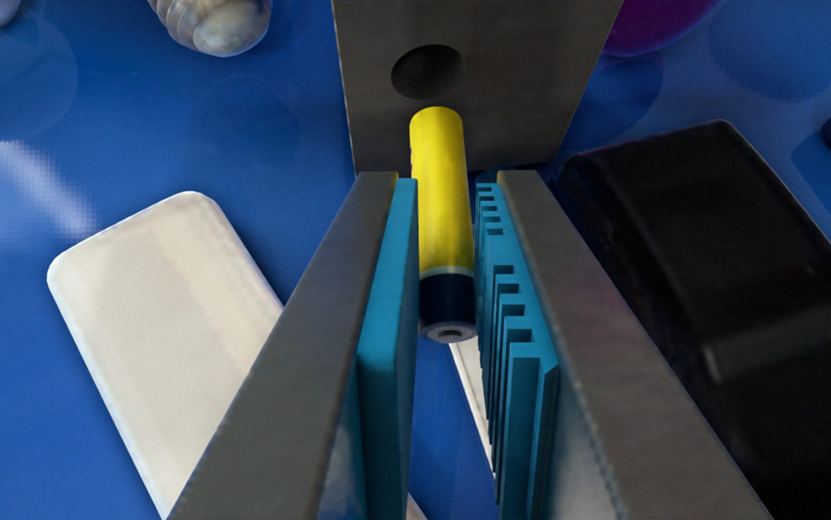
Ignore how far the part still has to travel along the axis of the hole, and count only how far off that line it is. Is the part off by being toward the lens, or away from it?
Away from the lens, 4.0 mm.
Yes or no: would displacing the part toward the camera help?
Yes
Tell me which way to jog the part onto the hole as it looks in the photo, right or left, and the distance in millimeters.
Right, 0.6 millimeters
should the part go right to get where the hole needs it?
yes
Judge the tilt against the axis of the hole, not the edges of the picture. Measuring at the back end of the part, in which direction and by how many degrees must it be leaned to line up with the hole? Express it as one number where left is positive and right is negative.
-6°
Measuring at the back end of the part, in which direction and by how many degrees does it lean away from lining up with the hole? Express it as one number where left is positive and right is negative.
+6°
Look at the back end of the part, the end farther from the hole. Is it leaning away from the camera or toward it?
Toward it
